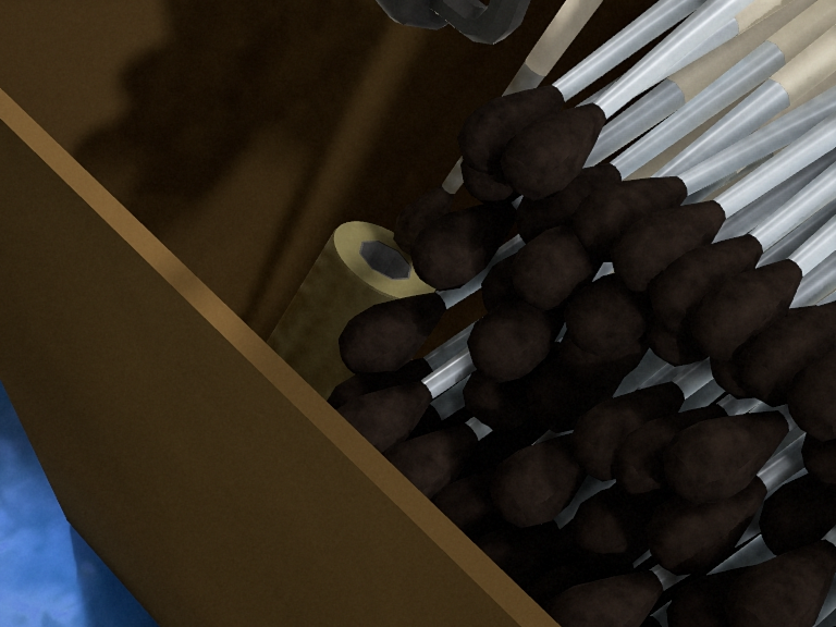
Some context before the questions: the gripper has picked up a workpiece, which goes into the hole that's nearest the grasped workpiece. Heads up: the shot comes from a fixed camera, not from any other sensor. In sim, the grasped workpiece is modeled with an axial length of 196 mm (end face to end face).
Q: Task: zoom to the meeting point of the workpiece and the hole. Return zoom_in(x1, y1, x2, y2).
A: zoom_in(360, 130, 520, 290)
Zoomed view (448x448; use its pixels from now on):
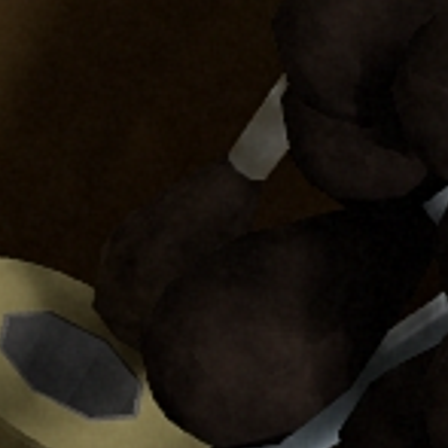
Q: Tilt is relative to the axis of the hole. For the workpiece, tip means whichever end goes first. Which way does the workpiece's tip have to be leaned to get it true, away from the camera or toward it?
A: Away
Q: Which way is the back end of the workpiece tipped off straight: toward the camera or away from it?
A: The back end is tipped away from the camera.
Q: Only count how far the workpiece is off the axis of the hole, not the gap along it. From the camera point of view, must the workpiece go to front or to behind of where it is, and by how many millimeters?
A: To front, 6 mm
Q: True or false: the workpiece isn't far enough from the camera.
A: False
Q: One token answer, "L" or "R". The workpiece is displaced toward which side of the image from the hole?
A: R
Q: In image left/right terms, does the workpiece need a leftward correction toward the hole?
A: Yes
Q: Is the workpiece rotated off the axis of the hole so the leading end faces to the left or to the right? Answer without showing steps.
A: left
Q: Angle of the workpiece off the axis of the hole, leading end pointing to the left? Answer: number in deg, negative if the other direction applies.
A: 3
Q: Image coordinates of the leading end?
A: [125, 334]
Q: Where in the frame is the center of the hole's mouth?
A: [70, 365]
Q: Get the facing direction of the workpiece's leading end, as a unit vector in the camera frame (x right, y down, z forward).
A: [-0.53, 0.71, 0.46]
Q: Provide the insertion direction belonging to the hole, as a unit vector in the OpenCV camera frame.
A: [-0.47, 0.72, 0.51]
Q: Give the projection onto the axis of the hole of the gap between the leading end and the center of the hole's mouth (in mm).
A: 2 mm
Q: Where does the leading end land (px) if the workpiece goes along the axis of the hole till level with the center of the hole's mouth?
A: [114, 351]
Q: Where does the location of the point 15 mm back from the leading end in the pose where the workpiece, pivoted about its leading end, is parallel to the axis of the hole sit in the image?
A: [207, 206]
